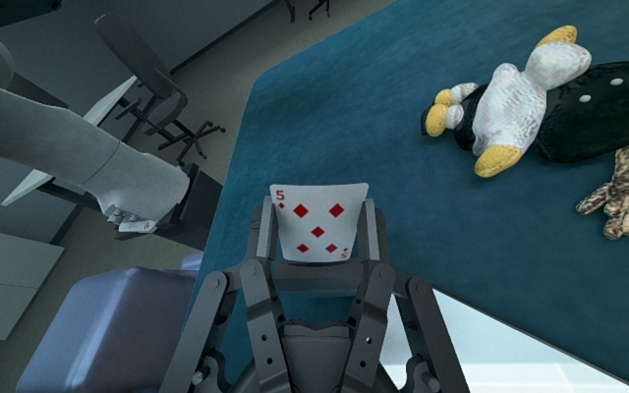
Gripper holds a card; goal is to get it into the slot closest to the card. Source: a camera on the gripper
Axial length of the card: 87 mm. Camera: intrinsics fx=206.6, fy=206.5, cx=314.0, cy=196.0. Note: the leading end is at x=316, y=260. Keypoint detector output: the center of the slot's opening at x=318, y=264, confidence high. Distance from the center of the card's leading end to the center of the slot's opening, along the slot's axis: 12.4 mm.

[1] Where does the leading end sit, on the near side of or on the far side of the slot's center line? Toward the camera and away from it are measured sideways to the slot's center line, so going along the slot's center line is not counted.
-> near side
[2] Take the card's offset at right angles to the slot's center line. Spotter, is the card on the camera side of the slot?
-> Yes
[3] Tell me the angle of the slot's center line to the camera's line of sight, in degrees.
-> 25.6°
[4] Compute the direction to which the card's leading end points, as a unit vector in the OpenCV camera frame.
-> [-0.01, 0.70, 0.71]
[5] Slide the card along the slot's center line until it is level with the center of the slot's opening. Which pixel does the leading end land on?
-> x=317, y=267
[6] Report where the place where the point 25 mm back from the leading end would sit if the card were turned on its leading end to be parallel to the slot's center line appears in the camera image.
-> x=314, y=245
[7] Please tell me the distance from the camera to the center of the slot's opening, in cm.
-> 19.5 cm
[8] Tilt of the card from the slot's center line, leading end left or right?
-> left
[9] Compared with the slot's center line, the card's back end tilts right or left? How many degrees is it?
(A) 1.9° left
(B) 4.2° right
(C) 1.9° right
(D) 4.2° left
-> B
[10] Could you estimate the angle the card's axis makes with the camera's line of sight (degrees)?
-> 27.4°
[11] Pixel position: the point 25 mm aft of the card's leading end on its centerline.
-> x=317, y=244
